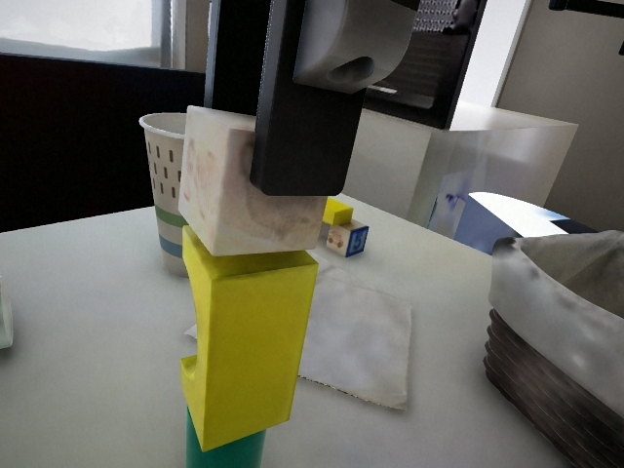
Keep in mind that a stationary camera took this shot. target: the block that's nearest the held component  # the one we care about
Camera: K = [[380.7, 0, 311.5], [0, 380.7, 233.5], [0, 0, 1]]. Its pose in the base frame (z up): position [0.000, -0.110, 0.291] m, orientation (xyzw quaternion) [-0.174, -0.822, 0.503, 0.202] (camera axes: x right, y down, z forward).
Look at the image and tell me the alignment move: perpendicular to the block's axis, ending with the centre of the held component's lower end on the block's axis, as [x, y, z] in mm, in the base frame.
[-1.6, -0.3, 0.0]
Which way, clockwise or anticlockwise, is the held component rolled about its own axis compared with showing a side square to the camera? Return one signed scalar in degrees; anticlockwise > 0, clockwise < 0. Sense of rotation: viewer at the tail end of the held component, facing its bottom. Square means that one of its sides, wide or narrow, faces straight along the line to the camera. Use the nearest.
27
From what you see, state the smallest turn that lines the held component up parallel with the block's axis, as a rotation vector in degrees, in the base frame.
[-1, 4, 0]
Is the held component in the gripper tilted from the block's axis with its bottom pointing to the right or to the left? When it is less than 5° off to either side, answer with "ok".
ok
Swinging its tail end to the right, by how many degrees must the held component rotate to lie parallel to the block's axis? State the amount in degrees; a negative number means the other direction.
-4
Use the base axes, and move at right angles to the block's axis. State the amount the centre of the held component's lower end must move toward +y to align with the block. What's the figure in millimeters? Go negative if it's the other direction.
-0.3
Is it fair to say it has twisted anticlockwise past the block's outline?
Yes
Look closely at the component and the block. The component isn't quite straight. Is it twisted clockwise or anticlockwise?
anticlockwise
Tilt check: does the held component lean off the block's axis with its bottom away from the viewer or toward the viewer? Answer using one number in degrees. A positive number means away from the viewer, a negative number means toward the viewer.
-3
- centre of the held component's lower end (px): (245, 229)
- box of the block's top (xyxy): [181, 219, 320, 279]
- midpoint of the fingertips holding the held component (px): (261, 170)
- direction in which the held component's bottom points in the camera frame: [-0.21, 0.91, 0.36]
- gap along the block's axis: 4.6 mm
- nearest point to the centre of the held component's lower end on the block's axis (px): (250, 229)
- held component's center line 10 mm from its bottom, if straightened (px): (248, 195)
